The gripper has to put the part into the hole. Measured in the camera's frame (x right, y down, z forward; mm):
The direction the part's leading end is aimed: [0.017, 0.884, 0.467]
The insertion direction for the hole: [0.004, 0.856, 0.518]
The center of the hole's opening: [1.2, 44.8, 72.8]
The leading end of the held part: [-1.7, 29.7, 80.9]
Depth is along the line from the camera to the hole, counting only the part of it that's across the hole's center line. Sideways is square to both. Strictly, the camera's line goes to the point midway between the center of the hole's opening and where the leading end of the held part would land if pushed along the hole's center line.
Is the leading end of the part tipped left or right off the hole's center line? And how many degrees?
Right, 1°
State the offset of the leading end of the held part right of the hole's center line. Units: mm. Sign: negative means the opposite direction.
-2.8
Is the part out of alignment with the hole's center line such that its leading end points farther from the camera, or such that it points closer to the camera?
Closer
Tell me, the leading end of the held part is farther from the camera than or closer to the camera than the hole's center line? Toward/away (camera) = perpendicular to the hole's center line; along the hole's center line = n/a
Farther
